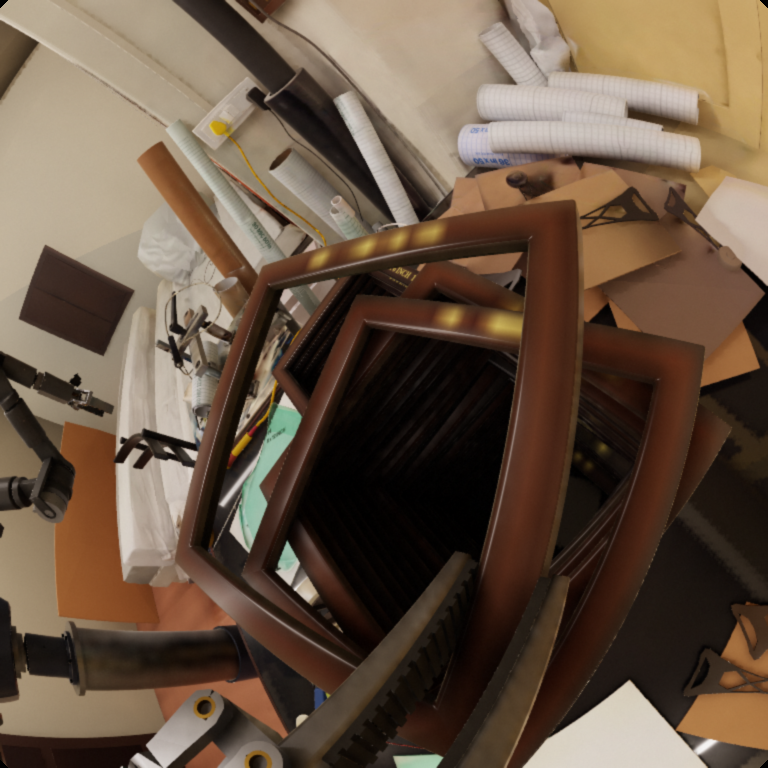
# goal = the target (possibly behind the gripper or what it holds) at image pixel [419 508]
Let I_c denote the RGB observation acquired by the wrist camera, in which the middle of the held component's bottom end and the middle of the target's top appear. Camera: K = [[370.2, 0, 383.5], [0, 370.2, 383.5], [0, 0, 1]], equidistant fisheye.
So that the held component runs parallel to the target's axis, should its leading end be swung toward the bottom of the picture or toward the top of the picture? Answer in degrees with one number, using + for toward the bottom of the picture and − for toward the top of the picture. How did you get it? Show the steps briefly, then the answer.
Leading end at [340, 439]
10 mm back along its center line: [323, 433]
If it were straight, that would be at [323, 433]
The difference has a component of 0.1 px toward the bottom of the picture
At about 2.6 px/mm, that's 0.1 / 2.6 = 0.0 mm
Its rear end leans asin(0.0 / 10) = 0° that way
Answer: 0
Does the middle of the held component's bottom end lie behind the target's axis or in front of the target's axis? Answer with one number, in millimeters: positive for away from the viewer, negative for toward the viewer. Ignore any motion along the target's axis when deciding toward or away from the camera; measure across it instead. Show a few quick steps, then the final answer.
Leading end at [340, 439], target at [419, 508]
Gap along the axis ≈ 22.6 mm
Pushed straight on, it lands at [373, 450]
Its miss has a component of 59.2 px away from the viewer
Scale that way ≈ 1.97 px/mm
Offset = 59.2 / 1.97 = 30.1 mm
Answer: 30.1
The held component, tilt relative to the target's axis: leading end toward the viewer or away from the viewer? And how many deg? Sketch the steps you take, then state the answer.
If it were straight, the held component would be seen about 44° from end-on
It's seen about 43° from end-on
Its rear end leans 44 - 43 = 1° toward the viewer, so its leading end points away from the viewer
Answer: away, 1°
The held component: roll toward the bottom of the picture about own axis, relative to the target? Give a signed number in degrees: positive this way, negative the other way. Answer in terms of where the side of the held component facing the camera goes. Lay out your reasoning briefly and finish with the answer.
Across its leading end, its midline runs from [291, 642] to [392, 250]
Matched to the target, that would run from [266, 621] to [422, 247]
So it's rolled about 11° toward the top of the picture
Answer: -11
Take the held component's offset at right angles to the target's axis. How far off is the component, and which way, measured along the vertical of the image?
19.4 mm toward the top
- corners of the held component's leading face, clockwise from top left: [279, 277], [582, 224], [485, 745], [195, 563]
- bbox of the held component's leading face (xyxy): [195, 224, 582, 745]
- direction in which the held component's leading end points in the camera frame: [0.55, 0.33, 0.76]
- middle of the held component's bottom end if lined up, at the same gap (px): [388, 504]
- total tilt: 1°
